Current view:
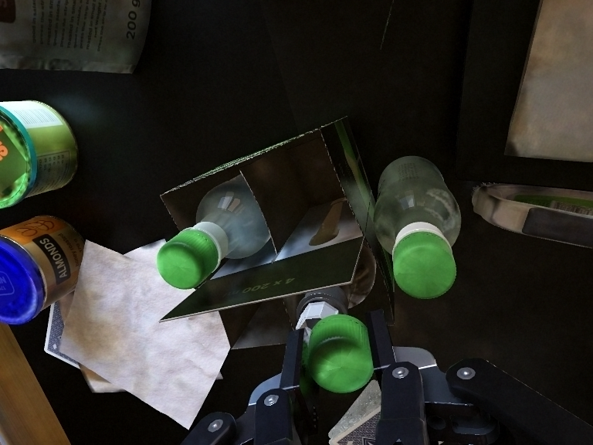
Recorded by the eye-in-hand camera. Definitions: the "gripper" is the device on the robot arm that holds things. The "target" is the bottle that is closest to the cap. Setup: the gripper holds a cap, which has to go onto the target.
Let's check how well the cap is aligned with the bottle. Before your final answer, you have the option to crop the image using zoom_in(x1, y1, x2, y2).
zoom_in(230, 200, 420, 390)
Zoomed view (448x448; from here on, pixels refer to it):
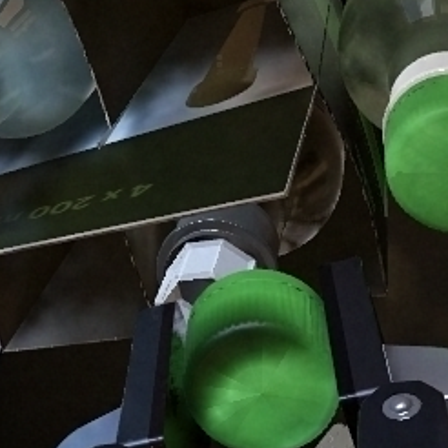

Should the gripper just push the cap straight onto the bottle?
No. Swing the cap's rear end 8° to the left and 3° further from the camera, pivoting on its leading end. Shift the cap 11 mm to the left and 12 mm further from the camera. Then push it straight on.
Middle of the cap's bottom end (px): (259, 333)
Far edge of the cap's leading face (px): (243, 394)
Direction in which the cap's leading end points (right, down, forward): [0.08, -0.29, 0.95]
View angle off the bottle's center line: 34°
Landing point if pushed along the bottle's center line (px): (270, 281)
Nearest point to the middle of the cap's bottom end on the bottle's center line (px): (187, 369)
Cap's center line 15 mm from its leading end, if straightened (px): (248, 386)
